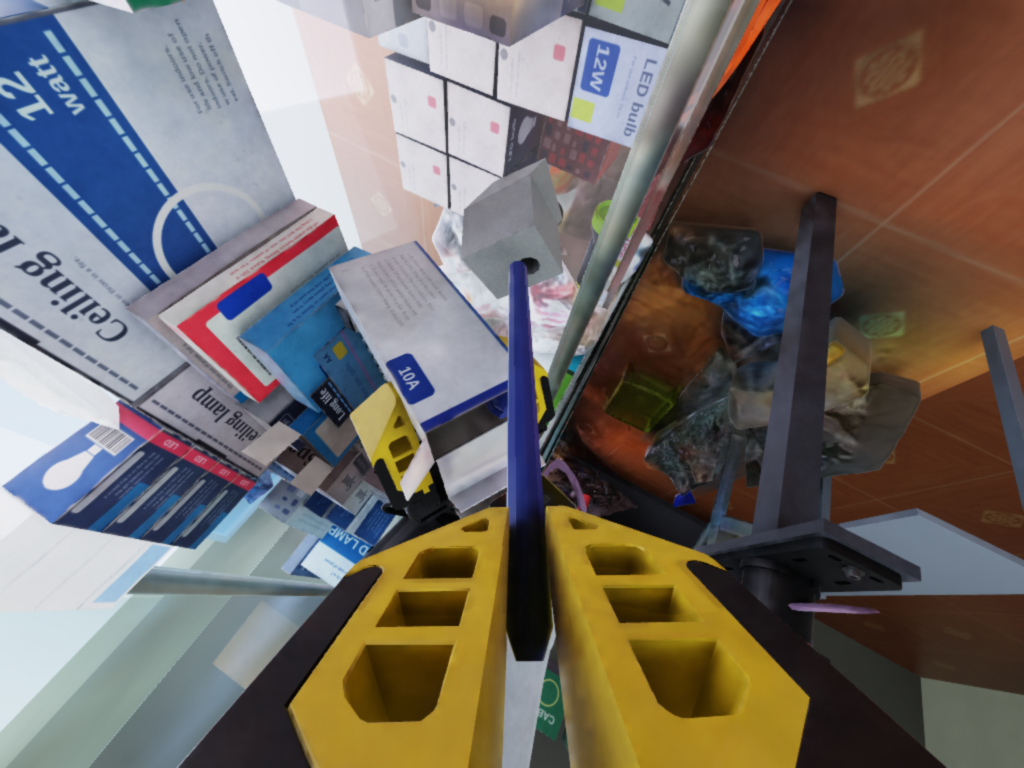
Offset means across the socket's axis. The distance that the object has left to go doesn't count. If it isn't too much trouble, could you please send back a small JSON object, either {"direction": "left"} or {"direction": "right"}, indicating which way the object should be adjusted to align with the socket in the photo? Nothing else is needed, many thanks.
{"direction": "right"}
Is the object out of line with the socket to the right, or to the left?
left
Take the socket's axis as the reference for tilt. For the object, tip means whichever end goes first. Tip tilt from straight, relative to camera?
9° away from the camera.
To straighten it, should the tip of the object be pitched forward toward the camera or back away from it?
The tip should be pitched forward toward the camera.
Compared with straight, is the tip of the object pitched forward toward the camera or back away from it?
The tip is pitched back away from the camera.
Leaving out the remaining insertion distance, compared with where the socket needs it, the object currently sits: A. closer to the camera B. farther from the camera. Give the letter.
A
